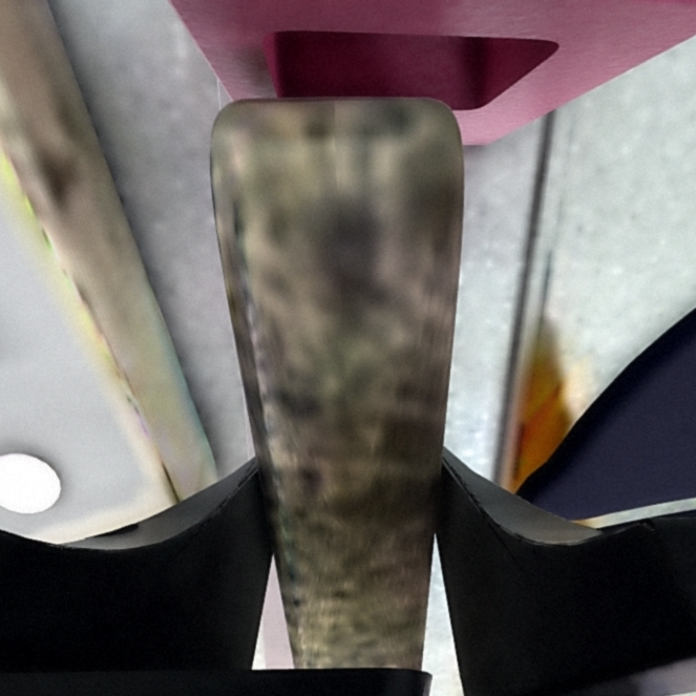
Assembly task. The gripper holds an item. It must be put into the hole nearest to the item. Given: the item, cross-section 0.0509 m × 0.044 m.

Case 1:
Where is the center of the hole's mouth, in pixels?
x=397, y=80

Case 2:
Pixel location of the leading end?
x=339, y=103

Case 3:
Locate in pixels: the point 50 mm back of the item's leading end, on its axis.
x=348, y=328

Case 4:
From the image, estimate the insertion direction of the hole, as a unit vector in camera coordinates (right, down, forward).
[-0.01, -0.93, -0.37]

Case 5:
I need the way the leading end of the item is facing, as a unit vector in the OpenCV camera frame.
[-0.01, -0.86, -0.51]

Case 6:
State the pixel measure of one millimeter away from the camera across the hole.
1.6

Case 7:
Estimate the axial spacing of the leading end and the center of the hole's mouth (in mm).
4.5 mm

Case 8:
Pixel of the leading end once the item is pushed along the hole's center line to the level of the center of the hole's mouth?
x=338, y=77

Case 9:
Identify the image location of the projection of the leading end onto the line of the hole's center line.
x=396, y=105

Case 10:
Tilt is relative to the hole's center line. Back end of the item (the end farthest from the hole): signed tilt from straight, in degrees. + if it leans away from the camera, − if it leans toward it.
8.8°

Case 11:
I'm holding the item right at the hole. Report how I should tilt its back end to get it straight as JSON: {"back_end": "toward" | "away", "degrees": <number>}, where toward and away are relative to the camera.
{"back_end": "toward", "degrees": 8.8}

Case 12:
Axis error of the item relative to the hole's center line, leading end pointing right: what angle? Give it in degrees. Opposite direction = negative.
0.4

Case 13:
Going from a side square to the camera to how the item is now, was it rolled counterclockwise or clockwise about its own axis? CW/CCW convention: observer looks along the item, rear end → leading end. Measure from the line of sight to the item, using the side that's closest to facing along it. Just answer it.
Counterclockwise

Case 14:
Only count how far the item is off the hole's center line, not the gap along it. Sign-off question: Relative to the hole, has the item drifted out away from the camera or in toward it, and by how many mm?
In toward the camera, 2.5 mm

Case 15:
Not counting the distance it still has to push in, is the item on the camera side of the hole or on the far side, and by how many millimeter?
On the camera side, 2.5 mm.

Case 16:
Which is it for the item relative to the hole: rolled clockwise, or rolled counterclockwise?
Counterclockwise
